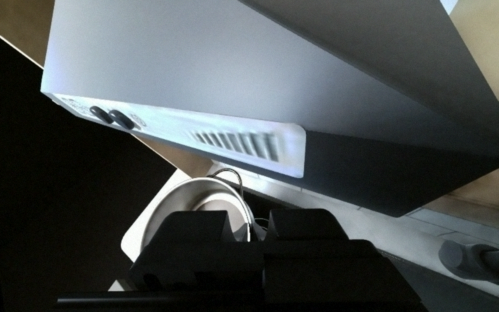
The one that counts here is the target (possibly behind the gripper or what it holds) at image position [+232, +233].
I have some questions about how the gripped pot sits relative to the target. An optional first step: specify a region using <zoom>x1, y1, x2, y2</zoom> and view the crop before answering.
<zoom>140, 2, 450, 312</zoom>
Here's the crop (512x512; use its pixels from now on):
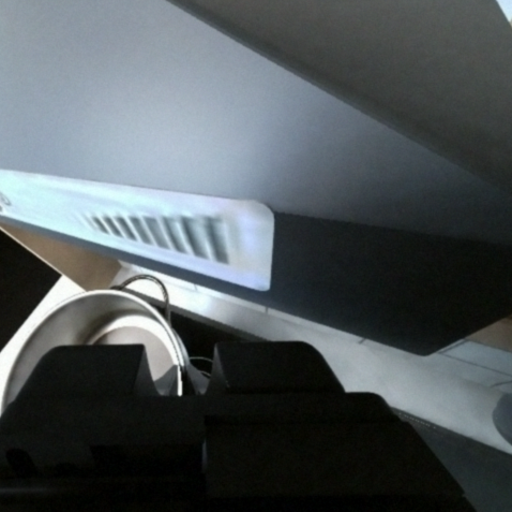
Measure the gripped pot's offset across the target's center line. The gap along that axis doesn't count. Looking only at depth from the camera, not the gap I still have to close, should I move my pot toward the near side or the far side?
Toward the far side.
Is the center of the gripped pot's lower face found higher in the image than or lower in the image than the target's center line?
lower
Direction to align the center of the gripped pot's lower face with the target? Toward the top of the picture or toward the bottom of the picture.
up
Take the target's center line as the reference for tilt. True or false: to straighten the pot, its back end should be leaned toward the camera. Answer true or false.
false
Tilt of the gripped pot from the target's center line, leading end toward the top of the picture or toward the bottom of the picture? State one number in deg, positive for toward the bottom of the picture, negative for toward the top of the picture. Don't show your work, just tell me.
-11.6
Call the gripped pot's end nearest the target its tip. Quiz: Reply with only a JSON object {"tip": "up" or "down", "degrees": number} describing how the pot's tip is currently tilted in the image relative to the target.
{"tip": "up", "degrees": 11.6}
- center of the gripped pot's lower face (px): (124, 381)
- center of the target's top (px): (152, 381)
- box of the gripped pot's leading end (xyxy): [66, 316, 186, 461]
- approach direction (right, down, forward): [0.25, 0.58, 0.77]
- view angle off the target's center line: 22.4 deg
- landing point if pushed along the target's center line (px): (166, 398)
